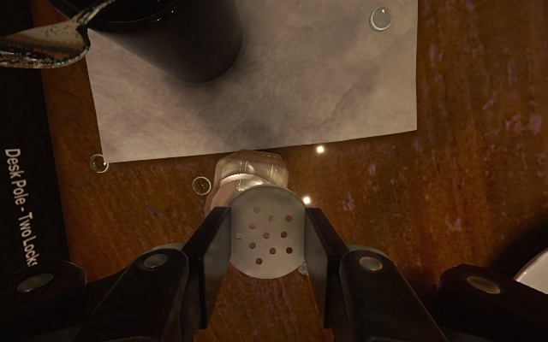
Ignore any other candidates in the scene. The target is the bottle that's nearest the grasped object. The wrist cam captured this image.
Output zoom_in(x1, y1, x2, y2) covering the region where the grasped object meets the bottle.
zoom_in(180, 120, 400, 340)
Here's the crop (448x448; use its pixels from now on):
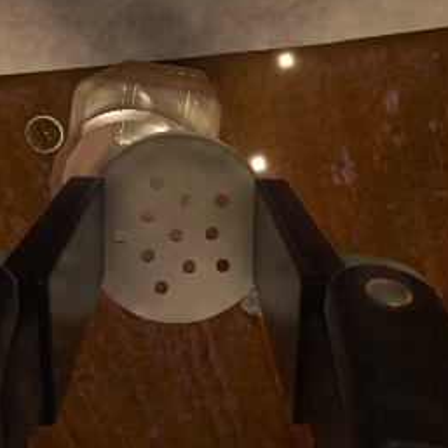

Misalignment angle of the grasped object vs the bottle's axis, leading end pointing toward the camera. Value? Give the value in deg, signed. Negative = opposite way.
-7

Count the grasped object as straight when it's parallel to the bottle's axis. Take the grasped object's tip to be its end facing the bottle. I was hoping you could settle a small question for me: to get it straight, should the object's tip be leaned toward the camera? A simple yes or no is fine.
Yes

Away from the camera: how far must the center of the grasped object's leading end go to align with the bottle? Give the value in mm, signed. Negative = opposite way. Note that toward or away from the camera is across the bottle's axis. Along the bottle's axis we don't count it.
-4.0

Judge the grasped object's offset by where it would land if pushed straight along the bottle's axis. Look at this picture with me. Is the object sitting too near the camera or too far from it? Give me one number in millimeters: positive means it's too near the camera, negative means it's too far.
-4.0 mm

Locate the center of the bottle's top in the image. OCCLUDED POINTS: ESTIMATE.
(131, 188)

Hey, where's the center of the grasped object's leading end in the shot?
(178, 217)

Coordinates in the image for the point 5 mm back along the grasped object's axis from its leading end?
(177, 225)

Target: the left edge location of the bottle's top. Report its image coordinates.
(49, 175)

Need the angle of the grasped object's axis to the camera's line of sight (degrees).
18

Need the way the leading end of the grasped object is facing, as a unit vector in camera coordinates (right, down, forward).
[-0.02, -0.05, 1.00]

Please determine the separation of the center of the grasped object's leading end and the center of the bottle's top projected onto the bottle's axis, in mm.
2.9

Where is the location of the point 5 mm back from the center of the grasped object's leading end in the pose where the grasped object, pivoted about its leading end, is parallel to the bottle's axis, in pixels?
(177, 227)

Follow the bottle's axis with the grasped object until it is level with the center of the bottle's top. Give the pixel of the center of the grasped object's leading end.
(178, 212)
